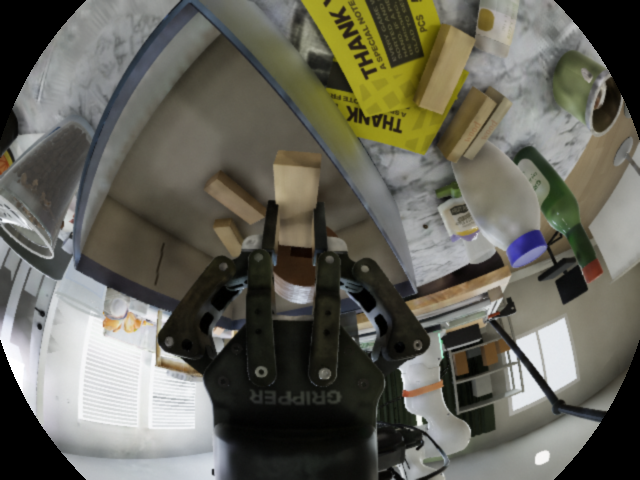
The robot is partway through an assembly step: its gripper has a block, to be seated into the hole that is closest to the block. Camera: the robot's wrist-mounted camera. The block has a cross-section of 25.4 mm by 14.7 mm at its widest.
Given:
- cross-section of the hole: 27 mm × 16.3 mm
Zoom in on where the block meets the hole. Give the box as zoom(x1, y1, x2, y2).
zoom(210, 150, 380, 320)
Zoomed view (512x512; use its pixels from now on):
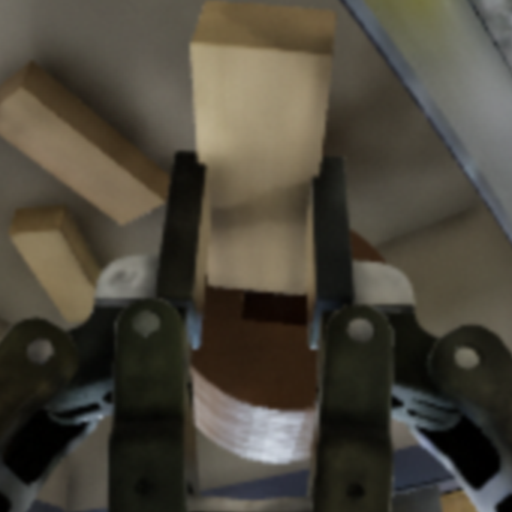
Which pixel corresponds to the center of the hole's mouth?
(288, 300)
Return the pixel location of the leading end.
(259, 268)
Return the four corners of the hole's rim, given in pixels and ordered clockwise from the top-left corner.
(245, 271), (334, 282), (333, 329), (239, 319)
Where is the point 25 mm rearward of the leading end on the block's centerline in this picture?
(260, 207)
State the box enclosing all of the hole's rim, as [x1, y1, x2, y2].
[239, 271, 334, 329]
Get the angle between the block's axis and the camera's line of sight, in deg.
35
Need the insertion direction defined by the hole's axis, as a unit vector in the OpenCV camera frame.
[-0.16, 0.56, 0.81]
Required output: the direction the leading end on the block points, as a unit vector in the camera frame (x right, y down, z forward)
[-0.09, 0.58, 0.81]
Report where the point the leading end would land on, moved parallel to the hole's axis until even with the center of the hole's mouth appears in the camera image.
(254, 308)
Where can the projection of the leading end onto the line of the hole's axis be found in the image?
(296, 260)
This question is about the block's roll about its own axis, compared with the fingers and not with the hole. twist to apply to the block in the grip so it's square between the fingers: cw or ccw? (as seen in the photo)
ccw
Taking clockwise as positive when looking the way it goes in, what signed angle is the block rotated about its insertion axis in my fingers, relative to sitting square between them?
5°
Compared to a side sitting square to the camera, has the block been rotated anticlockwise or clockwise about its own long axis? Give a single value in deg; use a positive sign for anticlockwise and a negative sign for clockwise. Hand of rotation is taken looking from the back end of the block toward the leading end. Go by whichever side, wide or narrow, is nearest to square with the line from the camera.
-6
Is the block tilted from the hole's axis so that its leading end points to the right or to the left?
right
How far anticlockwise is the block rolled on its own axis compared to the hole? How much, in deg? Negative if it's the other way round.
-2
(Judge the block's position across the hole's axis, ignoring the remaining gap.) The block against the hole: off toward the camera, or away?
toward the camera
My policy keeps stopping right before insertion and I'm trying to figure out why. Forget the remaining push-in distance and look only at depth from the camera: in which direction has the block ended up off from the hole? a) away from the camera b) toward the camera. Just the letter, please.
b
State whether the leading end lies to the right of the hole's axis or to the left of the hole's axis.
left
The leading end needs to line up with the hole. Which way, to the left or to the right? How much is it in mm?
9 mm right
